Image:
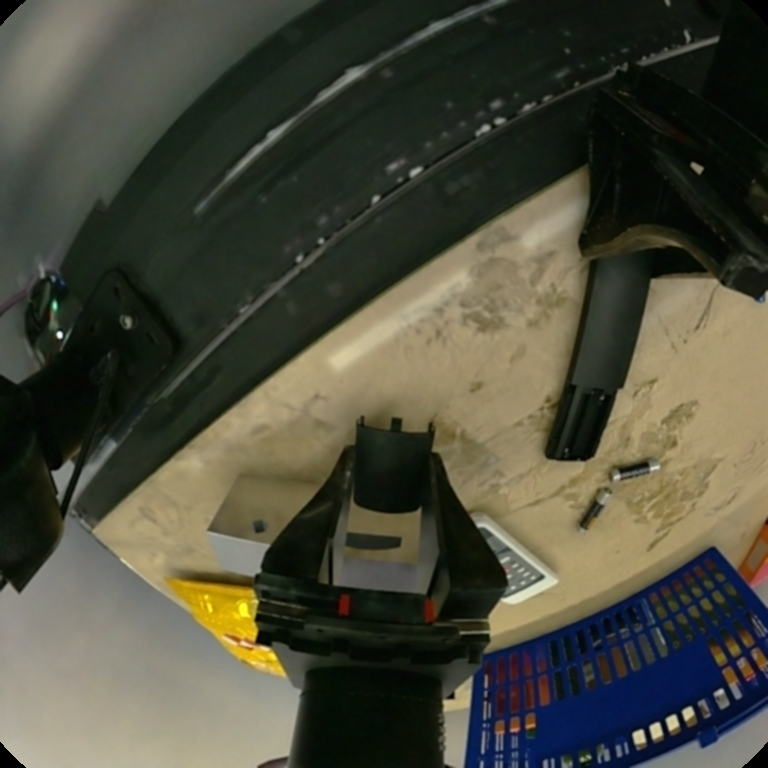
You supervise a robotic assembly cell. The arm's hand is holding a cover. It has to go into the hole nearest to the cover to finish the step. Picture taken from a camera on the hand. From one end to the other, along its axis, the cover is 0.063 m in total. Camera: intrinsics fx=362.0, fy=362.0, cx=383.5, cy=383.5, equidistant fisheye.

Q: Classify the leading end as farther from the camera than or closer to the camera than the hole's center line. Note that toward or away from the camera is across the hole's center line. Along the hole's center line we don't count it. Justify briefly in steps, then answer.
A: Leading end at [386, 509], hole at [365, 541]
Gap along the axis ≈ 20.4 mm
Pushed straight in, it lands at [383, 532]
Its miss has a component of 10.1 px farther from the camera
Scale that way ≈ 1.26 px/mm
Offset = 10.1 / 1.26 = 8.0 mm
=> farther
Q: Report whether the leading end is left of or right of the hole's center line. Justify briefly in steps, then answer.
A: Leading end at [386, 509], hole at [365, 541]
Gap along the axis ≈ 20.4 mm
Pushed straight in, it lands at [383, 532]
Its miss has a component of 17.8 px right
Scale that way ≈ 1.7 px/mm
Offset = 17.8 / 1.7 = 10.5 mm
=> right
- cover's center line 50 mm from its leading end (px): [394, 438]
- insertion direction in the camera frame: [-0.06, 0.90, 0.43]
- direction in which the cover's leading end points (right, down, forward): [-0.08, 0.89, 0.45]
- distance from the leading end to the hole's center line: 13.2 mm
